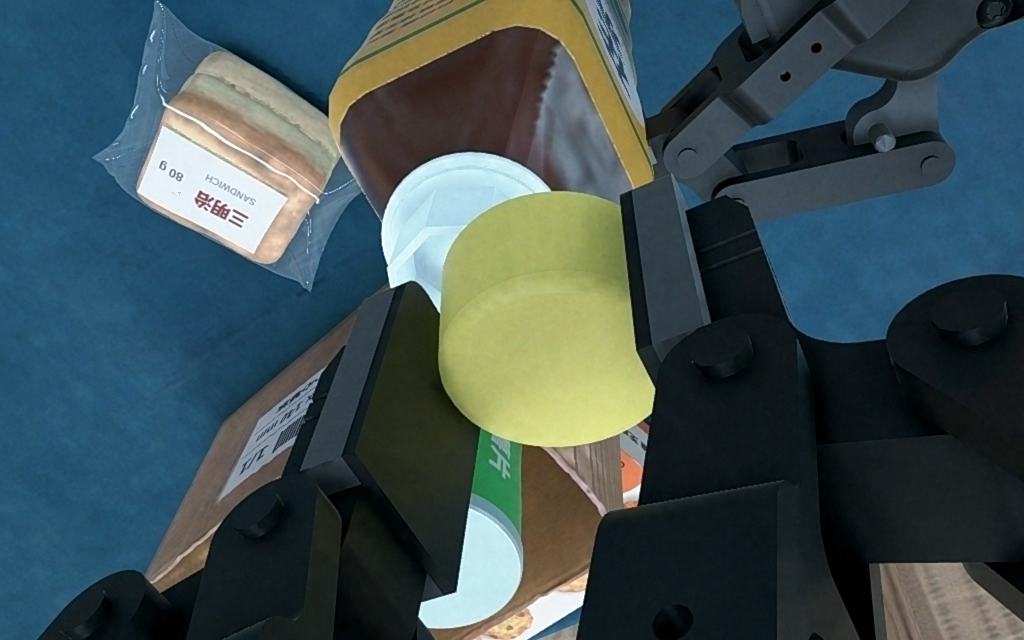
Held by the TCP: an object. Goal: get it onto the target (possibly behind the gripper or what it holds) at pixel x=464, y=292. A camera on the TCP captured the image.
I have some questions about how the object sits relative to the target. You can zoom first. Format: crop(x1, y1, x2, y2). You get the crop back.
crop(300, 0, 840, 540)
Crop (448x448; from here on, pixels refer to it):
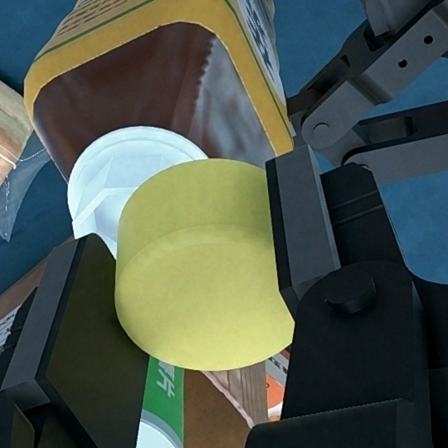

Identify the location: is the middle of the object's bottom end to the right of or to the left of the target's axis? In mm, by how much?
right, 13.0 mm

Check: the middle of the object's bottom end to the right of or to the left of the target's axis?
right

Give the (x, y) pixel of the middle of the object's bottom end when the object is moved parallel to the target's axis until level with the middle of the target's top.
(212, 187)

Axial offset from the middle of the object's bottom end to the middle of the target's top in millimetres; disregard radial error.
17.3 mm

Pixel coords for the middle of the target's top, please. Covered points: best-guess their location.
(136, 242)

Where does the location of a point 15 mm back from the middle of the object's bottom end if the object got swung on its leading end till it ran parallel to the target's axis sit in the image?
(208, 285)

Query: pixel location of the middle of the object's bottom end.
(210, 234)

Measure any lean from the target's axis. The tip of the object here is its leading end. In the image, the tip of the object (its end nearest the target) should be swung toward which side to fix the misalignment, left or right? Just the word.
right

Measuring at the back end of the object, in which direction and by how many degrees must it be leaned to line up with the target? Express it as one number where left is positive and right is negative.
+5°

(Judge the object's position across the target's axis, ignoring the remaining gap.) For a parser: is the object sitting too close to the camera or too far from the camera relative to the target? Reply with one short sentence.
It is too close to the camera.

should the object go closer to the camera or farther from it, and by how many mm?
farther from the camera, 14.0 mm

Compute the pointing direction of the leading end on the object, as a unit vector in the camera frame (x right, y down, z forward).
[-0.01, -0.67, 0.74]

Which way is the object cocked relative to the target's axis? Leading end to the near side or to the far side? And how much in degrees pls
near side, 9°

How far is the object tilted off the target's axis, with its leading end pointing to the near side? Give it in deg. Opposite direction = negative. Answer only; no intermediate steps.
9

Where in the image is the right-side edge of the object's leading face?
(302, 241)
